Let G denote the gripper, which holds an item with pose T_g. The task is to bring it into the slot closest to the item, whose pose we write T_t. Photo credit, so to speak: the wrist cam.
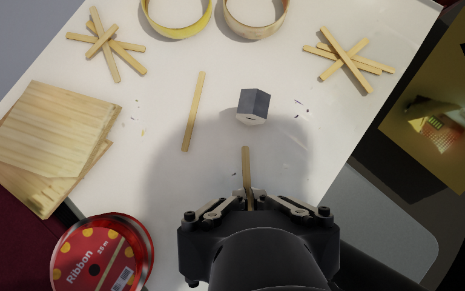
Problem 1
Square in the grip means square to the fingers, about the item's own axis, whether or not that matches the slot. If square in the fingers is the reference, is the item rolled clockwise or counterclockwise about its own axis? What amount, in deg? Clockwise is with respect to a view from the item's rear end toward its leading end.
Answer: Hard to tell from this view: somewhere between 53 deg clockwise and 9 deg counterclockwise. I'd look again from closer, or from another side.

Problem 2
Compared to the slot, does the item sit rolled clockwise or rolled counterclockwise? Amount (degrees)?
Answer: Can't tell exactly from this view: somewhere between 35 deg clockwise and 26 deg counterclockwise. I'd look again from closer, or from another side.

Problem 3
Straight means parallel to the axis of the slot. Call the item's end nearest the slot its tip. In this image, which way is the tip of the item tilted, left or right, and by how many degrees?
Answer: Left, 13 degrees

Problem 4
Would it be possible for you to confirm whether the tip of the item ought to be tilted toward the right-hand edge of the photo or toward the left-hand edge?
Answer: It ought to be tilted toward the right-hand edge.

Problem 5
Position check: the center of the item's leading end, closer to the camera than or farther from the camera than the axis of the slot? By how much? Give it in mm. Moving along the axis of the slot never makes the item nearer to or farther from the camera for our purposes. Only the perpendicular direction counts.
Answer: Hard to tell from this view: somewhere between 16 mm closer and 1 mm farther. A closer look or another angle would help.
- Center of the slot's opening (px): (250, 118)
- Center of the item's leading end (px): (245, 146)
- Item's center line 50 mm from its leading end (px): (247, 191)
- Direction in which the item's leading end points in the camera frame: [-0.04, -0.99, 0.17]
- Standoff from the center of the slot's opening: 33 mm
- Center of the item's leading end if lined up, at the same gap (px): (245, 146)
